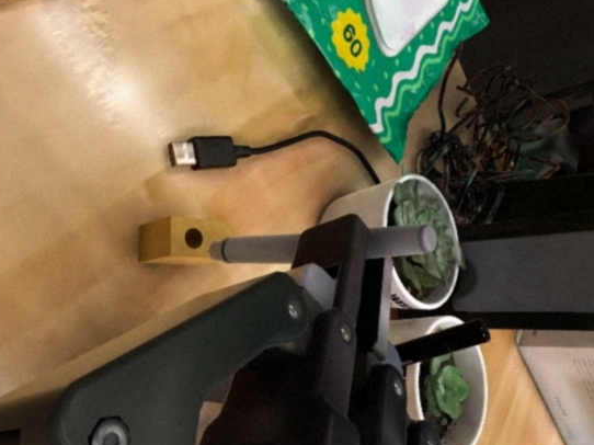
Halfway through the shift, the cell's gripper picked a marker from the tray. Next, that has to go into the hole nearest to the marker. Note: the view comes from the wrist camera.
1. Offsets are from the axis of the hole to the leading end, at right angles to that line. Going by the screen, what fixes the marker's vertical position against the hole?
Bring it higher
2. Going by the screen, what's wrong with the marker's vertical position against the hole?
It's low
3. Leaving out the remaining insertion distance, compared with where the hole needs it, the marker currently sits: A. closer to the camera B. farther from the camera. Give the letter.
A
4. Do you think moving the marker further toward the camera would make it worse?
Yes
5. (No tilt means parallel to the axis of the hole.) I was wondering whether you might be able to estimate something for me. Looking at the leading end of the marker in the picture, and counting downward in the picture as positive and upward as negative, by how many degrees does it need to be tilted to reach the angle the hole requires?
+5°
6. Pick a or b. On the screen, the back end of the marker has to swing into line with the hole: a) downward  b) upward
b
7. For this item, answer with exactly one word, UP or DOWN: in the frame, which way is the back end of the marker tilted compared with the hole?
DOWN
